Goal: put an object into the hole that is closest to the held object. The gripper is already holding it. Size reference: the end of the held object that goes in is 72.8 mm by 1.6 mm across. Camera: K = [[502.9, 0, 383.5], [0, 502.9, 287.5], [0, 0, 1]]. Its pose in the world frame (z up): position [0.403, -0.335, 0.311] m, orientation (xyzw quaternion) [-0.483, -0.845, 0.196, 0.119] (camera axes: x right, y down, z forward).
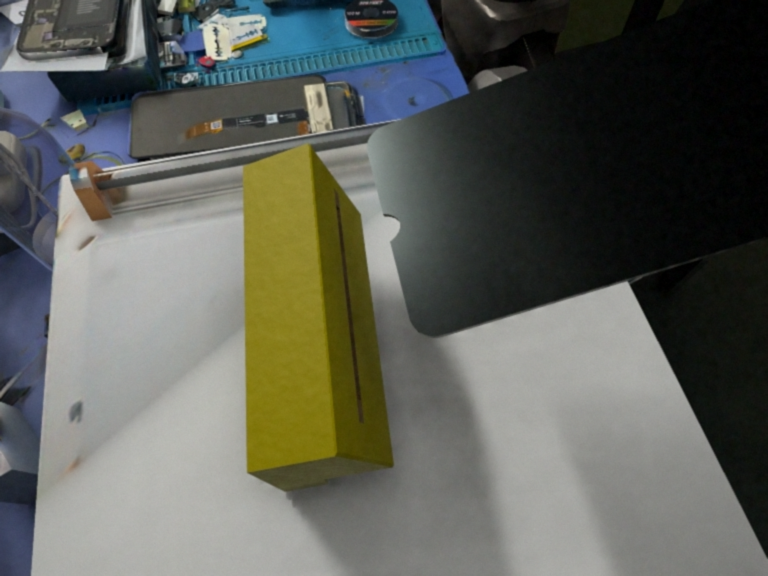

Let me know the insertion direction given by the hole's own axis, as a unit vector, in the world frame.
[0.57, -0.75, -0.34]

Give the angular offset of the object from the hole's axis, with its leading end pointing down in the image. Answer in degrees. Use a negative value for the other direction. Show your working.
Leading end at (387, 228)
50 mm back along its center line: (556, 169)
If it were straight, that would be at (561, 176)
The difference has a component of 9.0 px up in the image
At about 3.69 px/mm, that's 9.0 / 3.69 = 2.4 mm
Its rear end leans asin(2.4 / 50) = 3° that way, so its leading end points down in the image
So: 3

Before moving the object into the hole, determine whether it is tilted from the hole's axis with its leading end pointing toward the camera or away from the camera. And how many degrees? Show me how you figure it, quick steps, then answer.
If it were straight, the object would be seen about 78° from end-on
It's seen about 82° from end-on
Its rear end leans 82 - 78 = 4° away from the camera, so its leading end points toward the camera
So: 4° toward

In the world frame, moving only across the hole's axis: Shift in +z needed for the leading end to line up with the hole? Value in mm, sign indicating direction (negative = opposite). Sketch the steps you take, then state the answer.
Move down in the image ≈ 16.7 mm, along [0.58, 0.66, -0.47]
Move away from the camera ≈ 22.8 mm, along [-0.58, -0.07, -0.81]
z: 16.7 × -0.47 + 22.8 × -0.81 = -26.3 mm
So: -26.3

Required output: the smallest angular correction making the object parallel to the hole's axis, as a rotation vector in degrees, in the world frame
[1, 3, -4]

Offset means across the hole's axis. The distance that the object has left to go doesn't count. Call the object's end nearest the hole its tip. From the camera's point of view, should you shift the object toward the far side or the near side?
The far side

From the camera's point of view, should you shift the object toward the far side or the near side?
The far side

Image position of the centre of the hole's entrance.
(347, 294)

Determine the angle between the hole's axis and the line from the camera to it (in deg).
72

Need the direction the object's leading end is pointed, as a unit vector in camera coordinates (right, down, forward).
[-0.94, 0.31, 0.17]

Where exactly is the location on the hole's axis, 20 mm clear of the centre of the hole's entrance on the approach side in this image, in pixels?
(401, 280)

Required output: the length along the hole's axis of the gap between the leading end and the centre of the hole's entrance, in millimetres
24.8

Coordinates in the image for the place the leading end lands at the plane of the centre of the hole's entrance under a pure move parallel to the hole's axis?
(310, 251)
